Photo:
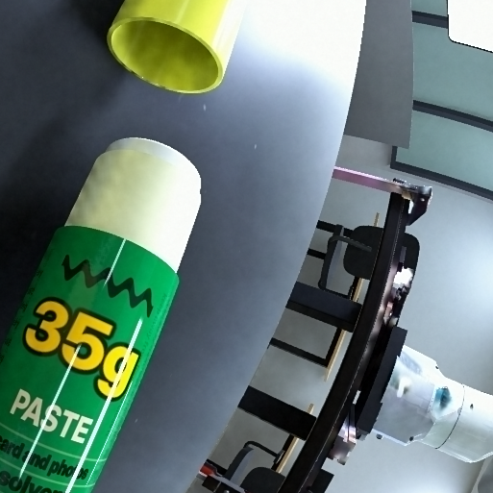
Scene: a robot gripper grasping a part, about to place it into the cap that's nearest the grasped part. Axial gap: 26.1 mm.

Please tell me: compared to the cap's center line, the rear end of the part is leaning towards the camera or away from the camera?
Towards
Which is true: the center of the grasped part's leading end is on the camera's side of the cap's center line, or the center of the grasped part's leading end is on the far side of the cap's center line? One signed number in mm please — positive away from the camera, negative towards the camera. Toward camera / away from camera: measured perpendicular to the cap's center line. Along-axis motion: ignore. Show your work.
Leading end at (153, 169), cap at (163, 58)
Gap along the axis ≈ 26.1 mm
Pushed straight in, it lands at (186, 85)
Its miss has a component of 15.9 px away from the camera
Scale that way ≈ 1.99 px/mm
Offset = 15.9 / 1.99 = 8.0 mm
Answer: +8.0
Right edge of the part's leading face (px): (198, 190)
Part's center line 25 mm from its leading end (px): (116, 259)
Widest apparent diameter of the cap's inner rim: 113 px
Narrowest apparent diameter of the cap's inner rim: 58 px
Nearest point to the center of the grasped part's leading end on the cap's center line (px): (126, 146)
